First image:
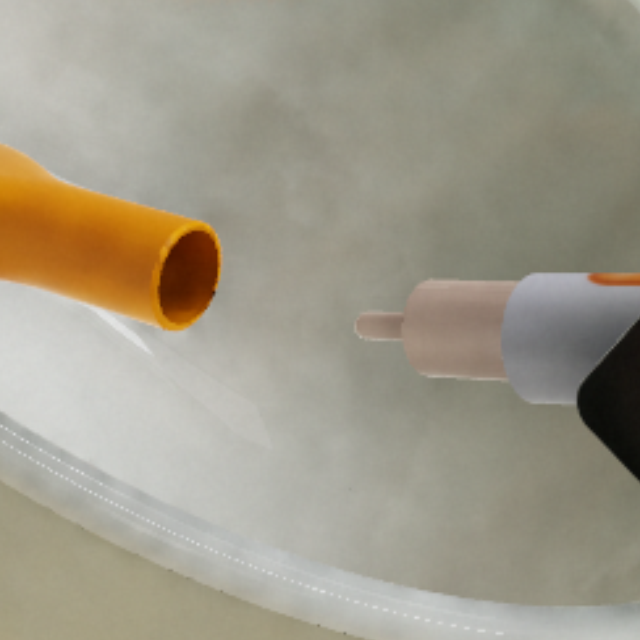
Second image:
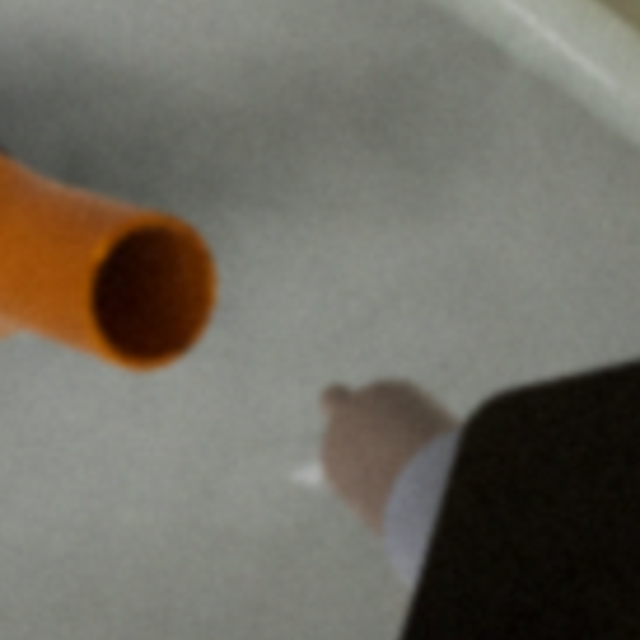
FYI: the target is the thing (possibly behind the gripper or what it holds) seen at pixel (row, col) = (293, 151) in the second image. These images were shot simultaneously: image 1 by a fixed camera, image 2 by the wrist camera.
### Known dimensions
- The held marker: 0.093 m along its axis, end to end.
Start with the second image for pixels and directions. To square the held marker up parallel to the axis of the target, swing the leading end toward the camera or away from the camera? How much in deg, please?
toward, 5°
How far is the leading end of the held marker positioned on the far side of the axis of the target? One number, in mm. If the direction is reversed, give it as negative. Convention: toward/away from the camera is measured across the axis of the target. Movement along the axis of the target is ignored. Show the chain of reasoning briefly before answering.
The second image: leading end at (330, 395), target at (151, 293)
The first image: leading end at (357, 325), target at (188, 277)
Let g be the gap along the axis, d the offset away from the second image's camera, and s the offset downward in the second image
s ≈ 2.4 mm
In the second image it looks 12.0 mm out along the axis: 0.53 g + 0.85 d - 0.01 s = 12.0
In the first image it looks 14.8 mm out along the axis: 0.82 g - 0.37 d - 0.44 s = 14.8
Solving: g = 20.1 mm, d = 1.6 mm
Final answer: 1.6
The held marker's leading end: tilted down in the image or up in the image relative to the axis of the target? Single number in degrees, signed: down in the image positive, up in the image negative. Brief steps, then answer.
Leading end at (330, 395)
10 mm back along its center line: (401, 462)
If it were straight, that would be at (428, 430)
The difference has a component of 39.0 px down in the image
At about 17.74 px/mm, that's 39.0 / 17.74 = 2.2 mm
Its rear end leans asin(2.2 / 10) = 13° that way, so its leading end points up in the image
Final answer: -13
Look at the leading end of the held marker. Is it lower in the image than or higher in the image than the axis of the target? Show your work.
Leading end at (330, 395), target at (151, 293)
Gap along the axis ≈ 20.1 mm
Pushed straight in, it lands at (160, 335)
Its miss has a component of 37.0 px down in the image
Scale that way ≈ 15.39 px/mm
Offset = 37.0 / 15.39 = 2.4 mm
Final answer: lower
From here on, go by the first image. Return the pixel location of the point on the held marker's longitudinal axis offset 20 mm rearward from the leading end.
(562, 332)
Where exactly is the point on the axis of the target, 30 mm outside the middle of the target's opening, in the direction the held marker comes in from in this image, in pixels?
(472, 364)
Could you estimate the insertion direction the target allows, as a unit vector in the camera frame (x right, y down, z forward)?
[-0.76, -0.22, 0.61]
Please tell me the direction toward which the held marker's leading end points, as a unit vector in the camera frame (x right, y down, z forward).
[-0.74, 0.01, 0.67]
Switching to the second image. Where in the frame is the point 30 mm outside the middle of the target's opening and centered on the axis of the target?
(420, 382)
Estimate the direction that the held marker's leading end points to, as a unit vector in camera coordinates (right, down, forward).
[-0.39, -0.43, 0.81]
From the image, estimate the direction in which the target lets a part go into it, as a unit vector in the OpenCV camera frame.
[-0.55, -0.25, 0.80]
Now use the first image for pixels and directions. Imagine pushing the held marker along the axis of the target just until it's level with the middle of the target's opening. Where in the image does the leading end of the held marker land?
(172, 268)
